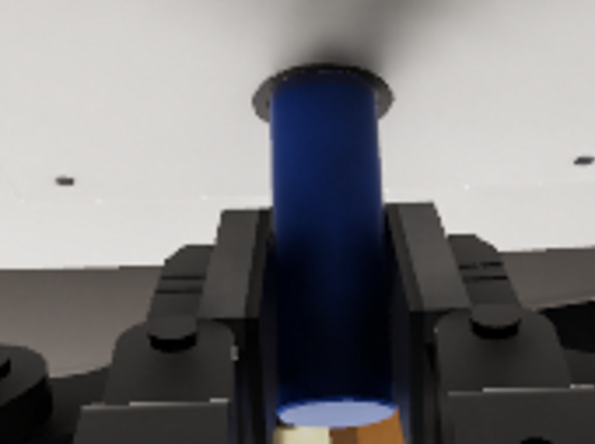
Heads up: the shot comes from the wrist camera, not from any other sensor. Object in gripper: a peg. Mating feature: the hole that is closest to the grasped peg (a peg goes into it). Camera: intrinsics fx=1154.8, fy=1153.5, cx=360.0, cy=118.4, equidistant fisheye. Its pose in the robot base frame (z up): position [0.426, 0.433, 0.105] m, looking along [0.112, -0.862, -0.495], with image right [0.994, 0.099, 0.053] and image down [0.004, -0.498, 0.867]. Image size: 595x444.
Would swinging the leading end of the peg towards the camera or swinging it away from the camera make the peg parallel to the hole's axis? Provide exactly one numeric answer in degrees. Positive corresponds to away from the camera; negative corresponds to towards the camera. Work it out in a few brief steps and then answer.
If it were straight, the peg would be seen about 59° from end-on
It's seen about 61° from end-on
Its rear end leans 61 - 59 = 2° away from the camera, so its leading end points towards the camera
Final answer: 2
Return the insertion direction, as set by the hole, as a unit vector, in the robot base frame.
[0.00, 0.00, -1.00]
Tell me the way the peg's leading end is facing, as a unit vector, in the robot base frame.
[0.00, 0.03, -1.00]
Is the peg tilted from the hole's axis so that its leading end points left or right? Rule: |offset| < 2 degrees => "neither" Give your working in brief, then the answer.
Leading end at (323, 95)
30 mm back along its center line: (330, 283)
If it were straight, that would be at (331, 281)
The difference has a component of 0.4 px left
At about 7.2 px/mm, that's 0.4 / 7.2 = 0.1 mm
Its rear end leans asin(0.1 / 30) = 0° that way
Final answer: neither
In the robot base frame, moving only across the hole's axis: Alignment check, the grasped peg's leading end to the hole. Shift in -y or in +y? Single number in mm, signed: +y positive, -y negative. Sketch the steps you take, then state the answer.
Move right ≈ 0.0 mm, along [1.00, 0.09, 0.00]
Move away from the camera ≈ 2.6 mm, along [0.09, -1.00, 0.00]
y: 0.0 × 0.09 + 2.6 × -1.0 = -2.6 mm
Final answer: -2.6
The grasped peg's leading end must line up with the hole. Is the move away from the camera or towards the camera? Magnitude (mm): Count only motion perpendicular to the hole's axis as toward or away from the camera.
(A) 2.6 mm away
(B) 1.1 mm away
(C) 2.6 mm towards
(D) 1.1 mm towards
A
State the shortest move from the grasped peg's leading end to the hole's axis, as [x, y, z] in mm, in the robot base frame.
[0.3, -2.6, 0.0]
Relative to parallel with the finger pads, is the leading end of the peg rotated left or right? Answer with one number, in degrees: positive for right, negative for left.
0
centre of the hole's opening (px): (323, 102)
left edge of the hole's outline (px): (267, 104)
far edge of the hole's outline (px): (324, 129)
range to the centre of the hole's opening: 17.6 cm
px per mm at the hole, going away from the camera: 3.3
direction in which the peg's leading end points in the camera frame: [-0.05, -0.88, 0.47]
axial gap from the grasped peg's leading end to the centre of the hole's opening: 0.4 mm
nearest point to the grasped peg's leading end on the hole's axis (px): (323, 104)
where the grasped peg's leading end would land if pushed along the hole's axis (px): (322, 93)
